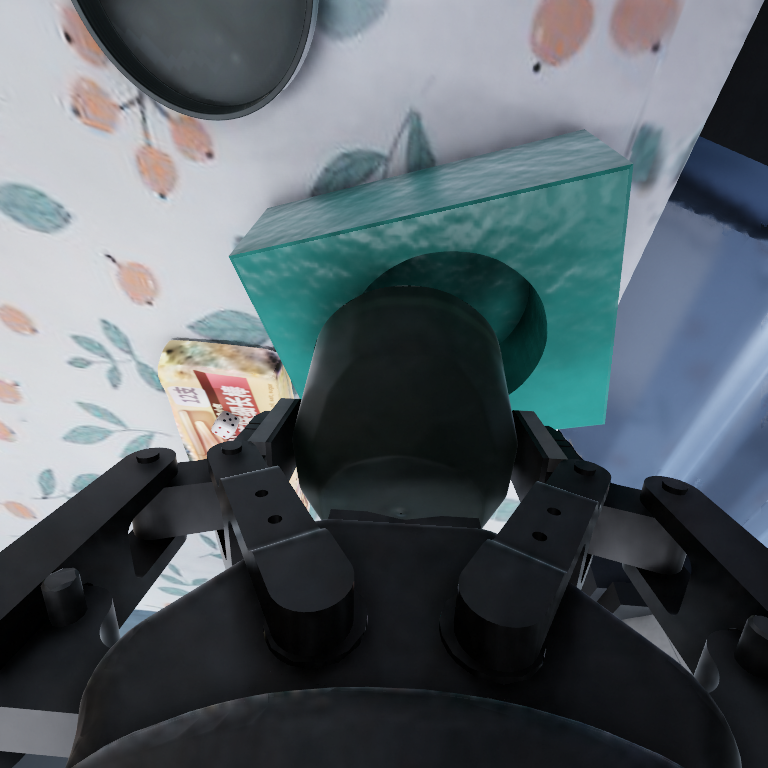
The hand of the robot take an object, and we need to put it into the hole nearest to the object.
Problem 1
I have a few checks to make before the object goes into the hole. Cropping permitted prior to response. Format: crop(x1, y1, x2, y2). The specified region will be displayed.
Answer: crop(190, 100, 650, 560)
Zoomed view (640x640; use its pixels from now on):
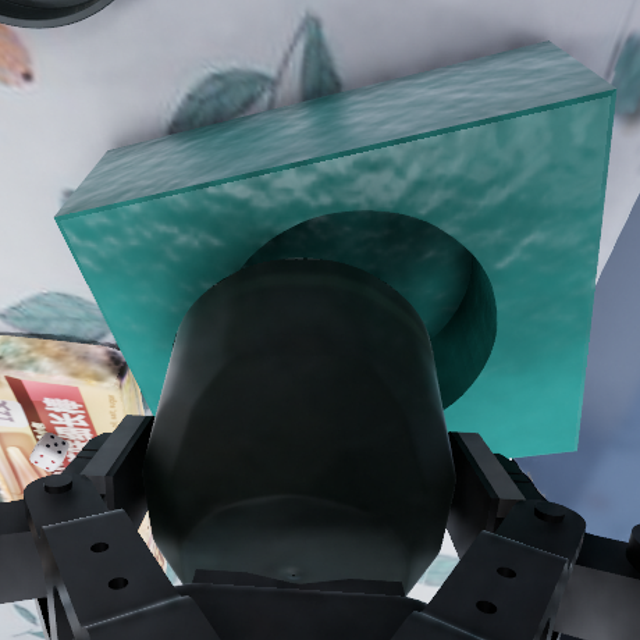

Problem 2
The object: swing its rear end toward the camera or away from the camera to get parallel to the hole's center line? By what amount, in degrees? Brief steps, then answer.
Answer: Leading end at [300, 379]
50 mm back along its center line: [296, 508]
If it were straight, that would be at [294, 515]
The difference has a component of 7.3 px toward the camera
At about 2.76 px/mm, that's 7.3 / 2.76 = 2.6 mm
Its rear end leans asin(2.6 / 50) = 3° that way, so its leading end points away from the camera
So: 3 degrees away

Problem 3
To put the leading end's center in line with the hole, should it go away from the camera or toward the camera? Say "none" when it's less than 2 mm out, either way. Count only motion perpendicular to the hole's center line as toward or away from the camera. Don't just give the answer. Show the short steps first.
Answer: Leading end at [300, 379], hole at [355, 340]
Gap along the axis ≈ 11.1 mm
Pushed straight in, it lands at [301, 356]
Its miss has a component of 15.4 px away from the camera
Scale that way ≈ 2.66 px/mm
Offset = 15.4 / 2.66 = 5.8 mm
So: toward

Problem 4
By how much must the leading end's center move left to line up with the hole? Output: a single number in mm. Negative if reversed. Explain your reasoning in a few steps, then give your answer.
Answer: Leading end at [300, 379], hole at [355, 340]
Gap along the axis ≈ 11.1 mm
Pushed straight in, it lands at [301, 356]
Its miss has a component of 53.6 px left
Scale that way ≈ 3.3 px/mm
Offset = 53.6 / 3.3 = 16.2 mm
So: -16.2
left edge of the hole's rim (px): [220, 342]
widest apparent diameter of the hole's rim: 278 px
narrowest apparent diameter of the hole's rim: 225 px
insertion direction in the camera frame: [0.07, -0.65, 0.76]
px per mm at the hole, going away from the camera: 2.7
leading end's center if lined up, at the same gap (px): [356, 363]
